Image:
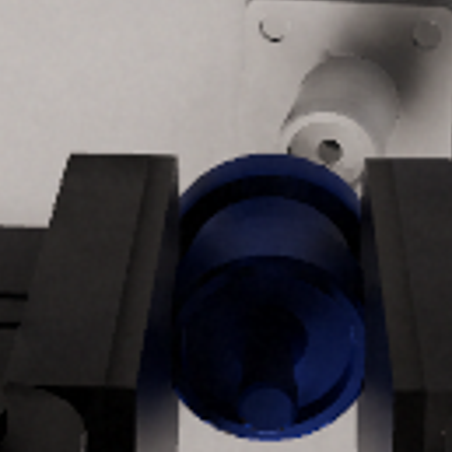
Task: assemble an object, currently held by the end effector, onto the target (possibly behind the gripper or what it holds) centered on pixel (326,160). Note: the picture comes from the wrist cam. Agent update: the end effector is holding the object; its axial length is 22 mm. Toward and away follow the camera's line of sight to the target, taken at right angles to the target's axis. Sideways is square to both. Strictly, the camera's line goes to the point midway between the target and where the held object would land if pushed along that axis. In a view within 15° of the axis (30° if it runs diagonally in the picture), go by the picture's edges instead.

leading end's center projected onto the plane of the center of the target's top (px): (317, 135)
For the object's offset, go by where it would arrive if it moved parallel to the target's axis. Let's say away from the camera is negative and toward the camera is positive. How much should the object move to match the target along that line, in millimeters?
-2 mm
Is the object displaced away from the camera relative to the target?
No
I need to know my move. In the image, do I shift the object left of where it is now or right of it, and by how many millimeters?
Right of it, 1 mm
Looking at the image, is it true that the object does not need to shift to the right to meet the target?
No
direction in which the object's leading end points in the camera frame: [-0.02, -0.42, 0.91]
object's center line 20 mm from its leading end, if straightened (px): (221, 360)
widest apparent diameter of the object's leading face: 213 px
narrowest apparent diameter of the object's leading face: 190 px
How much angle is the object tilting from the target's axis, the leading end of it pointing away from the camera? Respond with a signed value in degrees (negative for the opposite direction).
-3
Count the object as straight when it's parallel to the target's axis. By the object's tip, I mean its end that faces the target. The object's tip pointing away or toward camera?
toward
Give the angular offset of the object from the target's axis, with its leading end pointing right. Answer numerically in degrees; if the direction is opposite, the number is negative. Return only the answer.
-10
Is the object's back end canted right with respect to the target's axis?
yes
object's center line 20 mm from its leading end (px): (267, 396)
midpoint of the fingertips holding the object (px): (268, 342)
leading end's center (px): (269, 247)
